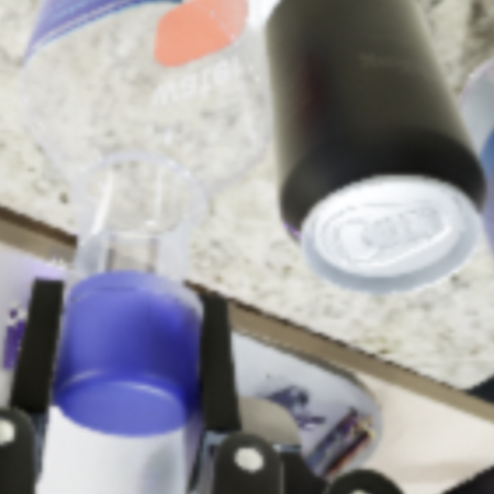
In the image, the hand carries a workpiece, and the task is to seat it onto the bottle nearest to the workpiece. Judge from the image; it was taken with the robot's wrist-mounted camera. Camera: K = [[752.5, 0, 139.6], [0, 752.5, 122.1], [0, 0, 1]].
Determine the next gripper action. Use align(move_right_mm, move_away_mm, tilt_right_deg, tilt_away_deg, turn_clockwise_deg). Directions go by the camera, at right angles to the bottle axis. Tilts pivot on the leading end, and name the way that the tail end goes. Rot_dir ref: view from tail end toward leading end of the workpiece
align(-1.3, -7.1, 0, -5, 0)
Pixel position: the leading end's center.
(133, 308)
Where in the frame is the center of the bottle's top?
(131, 265)
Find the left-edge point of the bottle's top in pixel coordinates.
(74, 259)
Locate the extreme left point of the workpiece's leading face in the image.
(64, 301)
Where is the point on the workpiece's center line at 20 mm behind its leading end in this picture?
(125, 396)
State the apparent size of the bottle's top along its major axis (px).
114 px
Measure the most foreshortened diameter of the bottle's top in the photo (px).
72 px
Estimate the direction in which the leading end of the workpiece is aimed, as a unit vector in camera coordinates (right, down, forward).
[0.08, -0.72, 0.69]
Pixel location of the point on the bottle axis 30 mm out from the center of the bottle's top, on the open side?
(119, 390)
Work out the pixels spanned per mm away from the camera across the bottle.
2.9
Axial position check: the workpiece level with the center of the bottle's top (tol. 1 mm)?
no
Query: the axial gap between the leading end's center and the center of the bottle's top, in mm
6 mm
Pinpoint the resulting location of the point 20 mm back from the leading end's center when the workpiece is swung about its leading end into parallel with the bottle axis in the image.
(126, 392)
